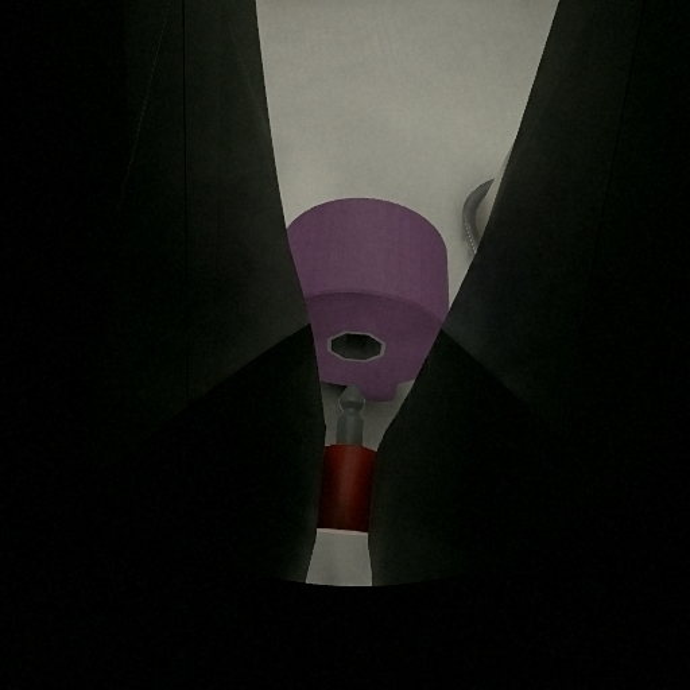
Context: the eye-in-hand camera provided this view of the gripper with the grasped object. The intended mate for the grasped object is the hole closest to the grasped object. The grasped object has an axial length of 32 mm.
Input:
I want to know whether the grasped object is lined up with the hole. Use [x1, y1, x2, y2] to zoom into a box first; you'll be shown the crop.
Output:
[180, 240, 520, 580]
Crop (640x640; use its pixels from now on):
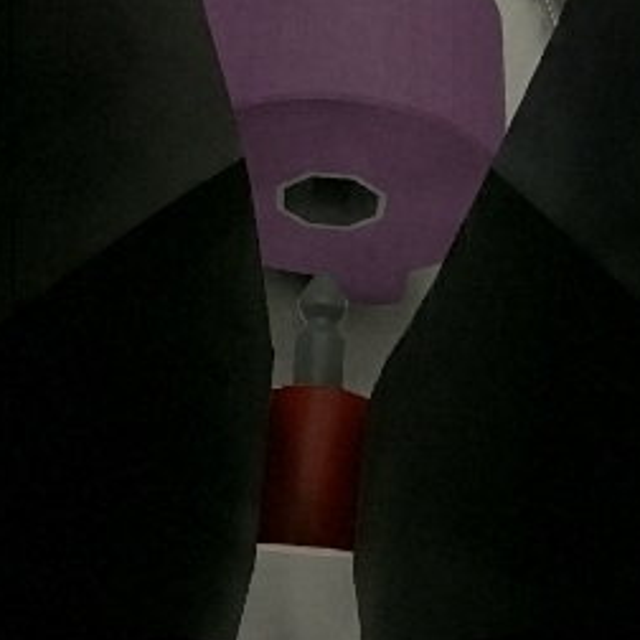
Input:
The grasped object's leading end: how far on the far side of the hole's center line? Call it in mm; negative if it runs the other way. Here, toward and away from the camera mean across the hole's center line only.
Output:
-4.3
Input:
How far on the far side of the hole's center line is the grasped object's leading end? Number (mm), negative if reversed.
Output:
-4.3
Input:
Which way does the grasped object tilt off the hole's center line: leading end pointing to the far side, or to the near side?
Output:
Near side
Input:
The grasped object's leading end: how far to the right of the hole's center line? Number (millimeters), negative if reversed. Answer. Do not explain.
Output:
0.0
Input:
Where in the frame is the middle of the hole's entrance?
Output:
(330, 202)
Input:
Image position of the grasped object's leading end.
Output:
(325, 273)
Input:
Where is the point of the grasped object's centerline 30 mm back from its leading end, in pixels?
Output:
(304, 536)
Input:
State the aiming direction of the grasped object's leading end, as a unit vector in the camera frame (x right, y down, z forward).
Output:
[0.08, -0.90, 0.43]
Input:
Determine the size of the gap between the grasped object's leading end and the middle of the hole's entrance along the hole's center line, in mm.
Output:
12.5 mm
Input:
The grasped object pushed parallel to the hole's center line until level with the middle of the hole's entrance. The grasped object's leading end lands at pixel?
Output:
(332, 185)
